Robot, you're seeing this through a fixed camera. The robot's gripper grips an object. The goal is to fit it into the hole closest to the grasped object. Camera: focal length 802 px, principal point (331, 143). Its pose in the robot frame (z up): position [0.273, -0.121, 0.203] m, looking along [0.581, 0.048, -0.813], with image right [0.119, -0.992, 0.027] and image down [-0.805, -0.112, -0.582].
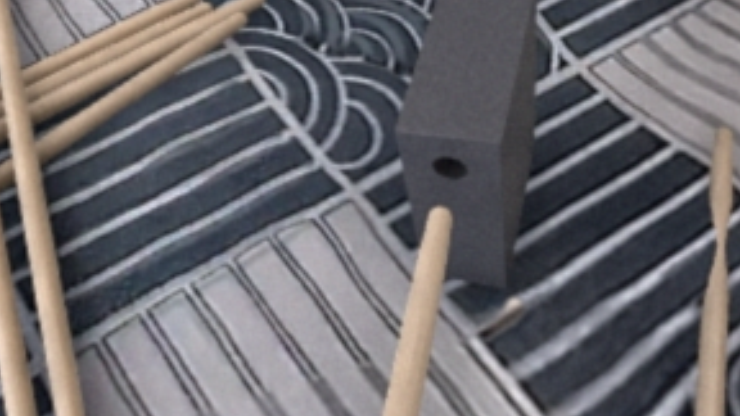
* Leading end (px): (441, 211)
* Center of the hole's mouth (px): (449, 168)
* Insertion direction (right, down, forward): [0.29, -0.77, 0.56]
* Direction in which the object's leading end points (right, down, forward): [0.25, -0.76, 0.60]
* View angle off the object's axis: 55.7°
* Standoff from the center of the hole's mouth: 9 mm
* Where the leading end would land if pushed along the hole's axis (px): (452, 169)

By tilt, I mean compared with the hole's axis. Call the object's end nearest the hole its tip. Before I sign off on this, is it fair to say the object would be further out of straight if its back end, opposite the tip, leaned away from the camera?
No

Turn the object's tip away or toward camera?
toward

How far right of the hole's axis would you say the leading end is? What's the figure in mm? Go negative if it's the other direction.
1

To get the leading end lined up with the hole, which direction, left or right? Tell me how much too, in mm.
Left, 1 mm

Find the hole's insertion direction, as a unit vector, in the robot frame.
[0.98, -0.17, 0.00]

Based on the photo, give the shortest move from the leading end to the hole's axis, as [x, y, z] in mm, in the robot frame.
[0.1, 0.5, 0.2]

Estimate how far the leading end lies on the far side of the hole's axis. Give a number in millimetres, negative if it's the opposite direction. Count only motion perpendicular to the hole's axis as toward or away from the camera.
0

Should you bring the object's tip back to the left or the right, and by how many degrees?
The right, 2.6°

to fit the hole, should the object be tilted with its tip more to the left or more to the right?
right
